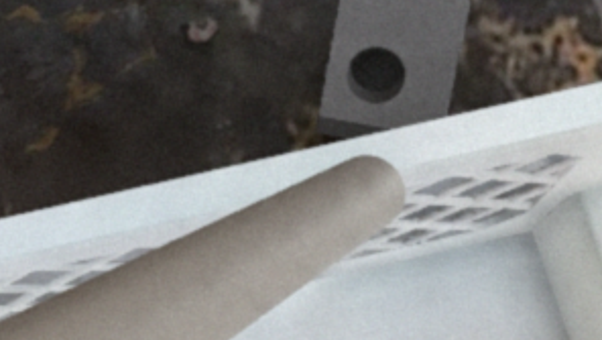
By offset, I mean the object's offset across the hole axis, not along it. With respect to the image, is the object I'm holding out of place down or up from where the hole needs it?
down
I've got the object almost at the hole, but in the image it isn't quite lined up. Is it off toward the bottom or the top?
bottom
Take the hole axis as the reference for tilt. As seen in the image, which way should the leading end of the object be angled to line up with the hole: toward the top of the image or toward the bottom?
top
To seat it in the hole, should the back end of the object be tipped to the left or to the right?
right
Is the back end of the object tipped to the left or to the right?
left
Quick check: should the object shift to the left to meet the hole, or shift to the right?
It should shift to the left.
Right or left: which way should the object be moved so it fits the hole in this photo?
left
